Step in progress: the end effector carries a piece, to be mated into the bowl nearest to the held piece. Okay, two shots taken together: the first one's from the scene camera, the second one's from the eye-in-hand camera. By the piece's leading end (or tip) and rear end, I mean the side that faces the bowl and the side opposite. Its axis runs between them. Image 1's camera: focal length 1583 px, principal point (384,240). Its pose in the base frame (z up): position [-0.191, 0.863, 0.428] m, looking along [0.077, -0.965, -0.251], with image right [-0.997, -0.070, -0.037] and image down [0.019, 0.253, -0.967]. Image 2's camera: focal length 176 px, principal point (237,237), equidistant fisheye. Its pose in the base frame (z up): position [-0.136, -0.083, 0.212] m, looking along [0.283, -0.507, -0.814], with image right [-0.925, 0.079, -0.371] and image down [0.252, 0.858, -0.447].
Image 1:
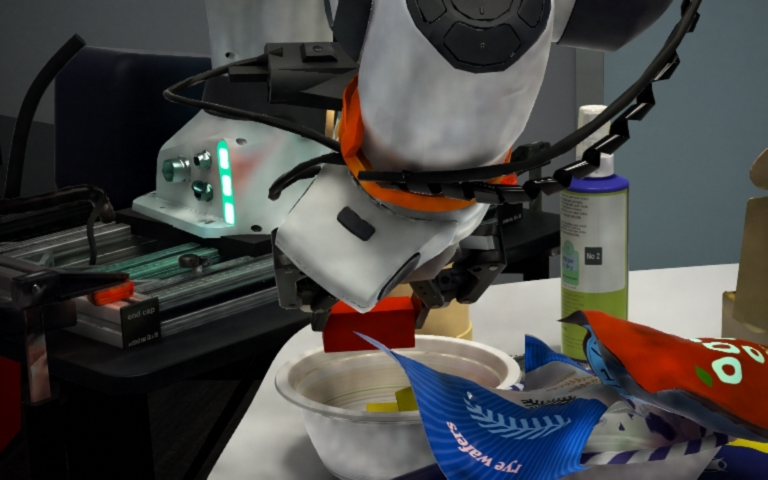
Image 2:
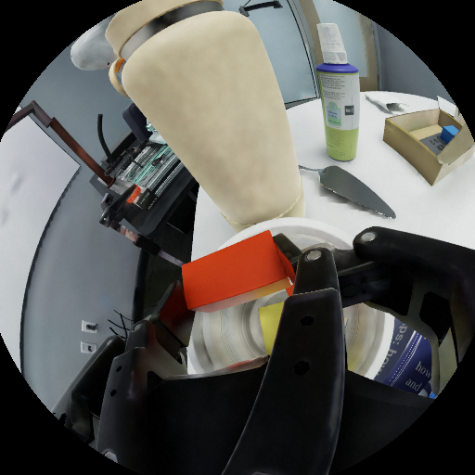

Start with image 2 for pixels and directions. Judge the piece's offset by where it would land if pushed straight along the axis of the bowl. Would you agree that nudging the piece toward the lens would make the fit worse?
No
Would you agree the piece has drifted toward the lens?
No
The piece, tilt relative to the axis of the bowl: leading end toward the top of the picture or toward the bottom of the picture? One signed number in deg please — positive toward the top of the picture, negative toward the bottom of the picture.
0.1
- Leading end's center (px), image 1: (368,343)
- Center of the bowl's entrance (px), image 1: (397,372)
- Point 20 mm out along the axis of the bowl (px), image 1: (396,342)
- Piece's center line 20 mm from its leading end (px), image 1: (367,314)
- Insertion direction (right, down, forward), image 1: [0.04, 0.97, 0.25]
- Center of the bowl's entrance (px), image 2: (282,319)
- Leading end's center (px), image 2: (242,281)
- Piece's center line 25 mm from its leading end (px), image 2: (227,271)
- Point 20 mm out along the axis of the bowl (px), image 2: (277,319)
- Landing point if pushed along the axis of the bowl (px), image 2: (247,284)
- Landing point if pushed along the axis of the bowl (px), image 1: (368,358)
